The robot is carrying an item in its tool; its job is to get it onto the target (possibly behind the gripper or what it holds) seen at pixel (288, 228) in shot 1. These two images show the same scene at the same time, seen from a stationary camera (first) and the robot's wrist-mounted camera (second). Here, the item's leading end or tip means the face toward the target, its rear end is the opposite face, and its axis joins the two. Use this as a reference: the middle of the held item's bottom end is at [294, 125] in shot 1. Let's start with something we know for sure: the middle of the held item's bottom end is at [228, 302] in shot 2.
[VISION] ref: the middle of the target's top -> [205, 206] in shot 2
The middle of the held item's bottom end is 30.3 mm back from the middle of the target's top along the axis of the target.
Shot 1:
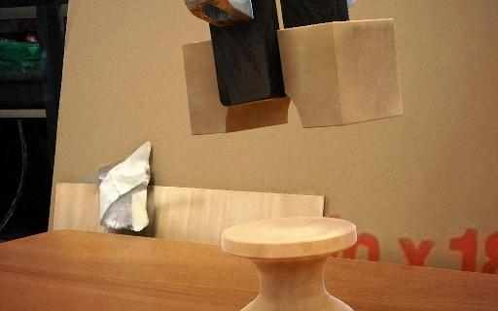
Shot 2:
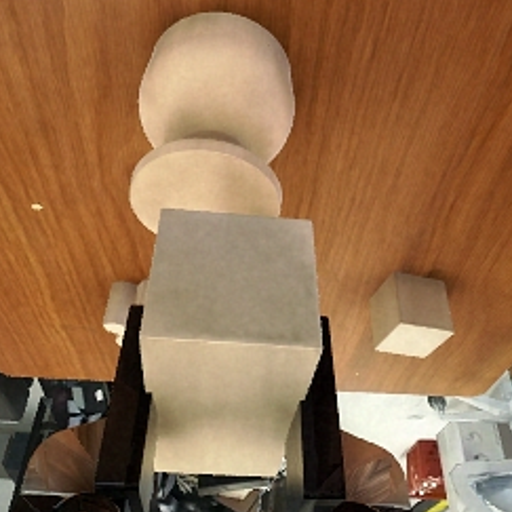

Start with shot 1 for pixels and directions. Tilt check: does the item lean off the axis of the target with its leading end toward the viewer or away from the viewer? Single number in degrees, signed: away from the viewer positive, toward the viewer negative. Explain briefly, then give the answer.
If it were straight, the item would be seen about 84° from end-on
It's seen about 87° from end-on
Its rear end leans 87 - 84 = 3° away from the viewer, so its leading end points toward the viewer
Final answer: -3
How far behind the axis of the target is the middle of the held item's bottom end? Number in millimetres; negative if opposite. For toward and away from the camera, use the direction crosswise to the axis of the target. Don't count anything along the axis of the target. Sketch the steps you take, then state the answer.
Shot 1: leading end at [294, 125], target at [288, 228]
Shot 2: leading end at [228, 302], target at [205, 206]
Let g be the gap along the axis, d the offset away from shot 1's camera, and s the offset to the right in shot 1
s ≈ 3.7 mm
In shot 1 it looks 31.1 mm out along the axis: 0.98 g + 0.19 d = 31.1
In shot 2 it looks 7.9 mm across the axis (right is positive): 0.72 d + 0.69 s = 7.9
Solving: g = 30.3 mm, d = 7.4 mm
Final answer: 7.4
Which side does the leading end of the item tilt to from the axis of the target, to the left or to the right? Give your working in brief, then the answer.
Leading end at [294, 125]
20 mm back along its center line: [287, 60]
If it were straight, that would be at [290, 60]
The difference has a component of 2.9 px to the left
At about 3.31 px/mm, that's 2.9 / 3.31 = 0.9 mm
Its rear end leans asin(0.9 / 20) = 3° that way, so its leading end points to the right
Final answer: Right
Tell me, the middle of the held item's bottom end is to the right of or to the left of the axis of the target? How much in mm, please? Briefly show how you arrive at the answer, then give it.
Leading end at [294, 125], target at [288, 228]
Gap along the axis ≈ 30.3 mm
Pushed straight on, it lands at [300, 223]
Its miss has a component of 12.3 px to the right
Scale that way ≈ 3.29 px/mm
Offset = 12.3 / 3.29 = 3.7 mm
Final answer: Right, 3.7 mm
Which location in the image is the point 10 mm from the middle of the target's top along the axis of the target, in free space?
[286, 196]
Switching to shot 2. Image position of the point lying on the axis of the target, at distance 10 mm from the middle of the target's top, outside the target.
[202, 235]
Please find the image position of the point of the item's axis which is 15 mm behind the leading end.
[224, 360]
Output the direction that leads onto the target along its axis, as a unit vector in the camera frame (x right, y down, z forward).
[0.02, -0.78, 0.62]
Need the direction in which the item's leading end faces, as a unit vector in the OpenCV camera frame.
[0.00, -0.74, 0.67]
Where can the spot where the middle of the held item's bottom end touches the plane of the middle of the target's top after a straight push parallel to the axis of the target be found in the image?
[235, 204]
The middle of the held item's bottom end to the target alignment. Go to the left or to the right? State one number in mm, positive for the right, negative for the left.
-8.0
